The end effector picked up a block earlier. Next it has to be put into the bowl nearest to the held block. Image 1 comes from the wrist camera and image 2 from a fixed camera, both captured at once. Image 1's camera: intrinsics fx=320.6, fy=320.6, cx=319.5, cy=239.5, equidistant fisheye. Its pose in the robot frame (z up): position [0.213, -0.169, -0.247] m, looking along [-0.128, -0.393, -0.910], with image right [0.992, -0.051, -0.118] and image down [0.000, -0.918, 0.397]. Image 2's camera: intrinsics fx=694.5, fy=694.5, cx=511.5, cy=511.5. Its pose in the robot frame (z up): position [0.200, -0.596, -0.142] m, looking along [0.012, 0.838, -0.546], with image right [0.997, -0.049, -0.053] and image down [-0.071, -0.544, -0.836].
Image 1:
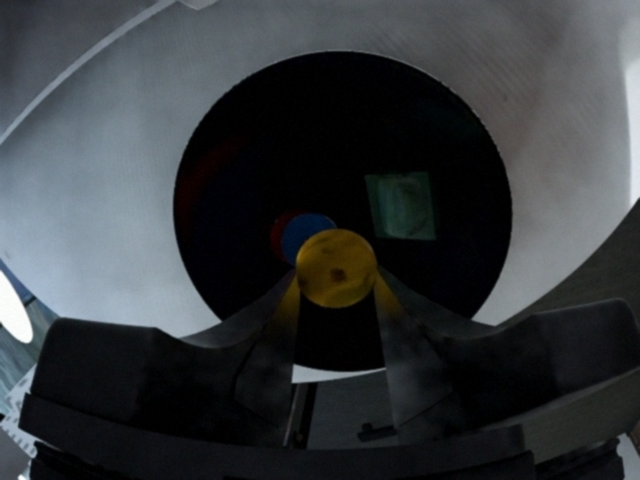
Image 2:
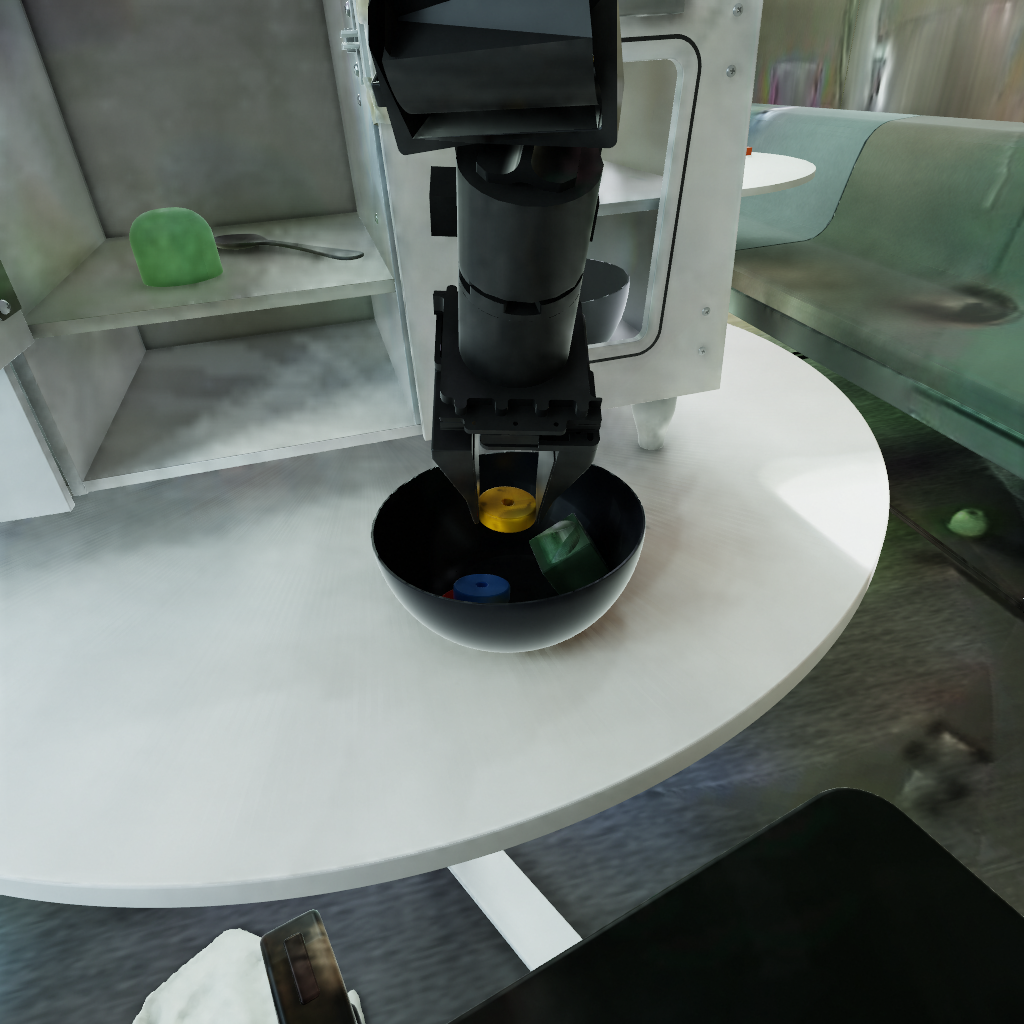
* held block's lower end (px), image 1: (335, 263)
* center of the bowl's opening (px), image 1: (337, 242)
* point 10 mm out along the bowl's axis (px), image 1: (335, 252)
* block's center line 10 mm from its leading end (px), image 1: (337, 275)
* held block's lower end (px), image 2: (506, 515)
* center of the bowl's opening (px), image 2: (507, 515)
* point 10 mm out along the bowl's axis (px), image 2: (506, 502)
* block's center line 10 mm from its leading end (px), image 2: (507, 502)
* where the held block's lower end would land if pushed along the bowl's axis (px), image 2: (507, 522)
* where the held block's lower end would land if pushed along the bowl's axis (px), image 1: (336, 258)
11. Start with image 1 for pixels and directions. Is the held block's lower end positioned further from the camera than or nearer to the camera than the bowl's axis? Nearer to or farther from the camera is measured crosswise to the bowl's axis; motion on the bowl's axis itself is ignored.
further
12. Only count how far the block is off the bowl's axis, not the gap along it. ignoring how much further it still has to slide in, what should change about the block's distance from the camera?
make it closer
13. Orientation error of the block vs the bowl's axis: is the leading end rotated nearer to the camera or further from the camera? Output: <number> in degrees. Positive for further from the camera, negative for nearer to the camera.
-1.5
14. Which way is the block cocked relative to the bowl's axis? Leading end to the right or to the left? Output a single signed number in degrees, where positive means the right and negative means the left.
-7.4
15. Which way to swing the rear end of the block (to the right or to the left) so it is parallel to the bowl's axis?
left
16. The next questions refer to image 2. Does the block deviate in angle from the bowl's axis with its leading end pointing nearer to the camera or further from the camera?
further
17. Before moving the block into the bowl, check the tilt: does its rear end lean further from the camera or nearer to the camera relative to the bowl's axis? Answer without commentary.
nearer
